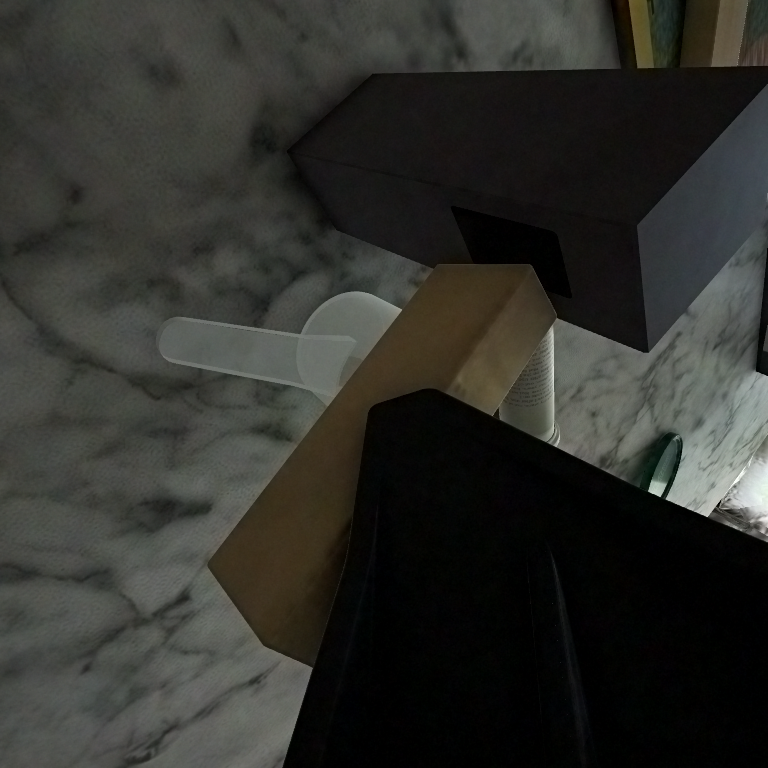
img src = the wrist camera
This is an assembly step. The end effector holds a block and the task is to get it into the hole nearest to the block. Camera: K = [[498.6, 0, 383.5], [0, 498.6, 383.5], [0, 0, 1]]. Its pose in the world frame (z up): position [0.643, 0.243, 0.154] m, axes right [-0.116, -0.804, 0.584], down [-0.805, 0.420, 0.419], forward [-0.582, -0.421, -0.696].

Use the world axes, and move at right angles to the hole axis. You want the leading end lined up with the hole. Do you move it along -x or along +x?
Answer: +x
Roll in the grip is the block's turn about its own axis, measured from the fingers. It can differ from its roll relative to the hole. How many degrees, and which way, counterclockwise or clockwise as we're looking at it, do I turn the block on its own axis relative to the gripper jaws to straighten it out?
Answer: 8.2 degrees clockwise
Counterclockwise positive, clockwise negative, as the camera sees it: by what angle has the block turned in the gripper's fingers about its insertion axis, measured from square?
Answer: 8.2°
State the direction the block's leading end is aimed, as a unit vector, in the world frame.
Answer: [0.40, -0.90, -0.17]
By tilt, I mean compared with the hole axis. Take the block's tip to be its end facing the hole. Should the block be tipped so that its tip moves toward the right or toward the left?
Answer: Its tip should move toward the right.
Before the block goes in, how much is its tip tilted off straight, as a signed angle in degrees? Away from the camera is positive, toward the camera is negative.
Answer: +6.9°
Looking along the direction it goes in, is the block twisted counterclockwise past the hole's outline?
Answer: Yes.
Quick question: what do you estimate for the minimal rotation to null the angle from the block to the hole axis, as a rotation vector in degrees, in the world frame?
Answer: [-9, -4, 0]
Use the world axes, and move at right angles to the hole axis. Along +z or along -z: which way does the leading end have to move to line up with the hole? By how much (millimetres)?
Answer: 2.2 mm -z
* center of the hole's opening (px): (509, 250)
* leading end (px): (495, 287)
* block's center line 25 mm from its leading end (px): (427, 382)
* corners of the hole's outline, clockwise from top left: (449, 204), (556, 232), (573, 299), (474, 264)
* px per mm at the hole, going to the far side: 2.5
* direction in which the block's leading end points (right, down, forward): [0.57, -0.77, 0.27]
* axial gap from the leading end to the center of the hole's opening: 7.8 mm
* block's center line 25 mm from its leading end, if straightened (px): (412, 374)
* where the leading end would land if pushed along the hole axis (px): (520, 262)
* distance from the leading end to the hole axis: 3.3 mm
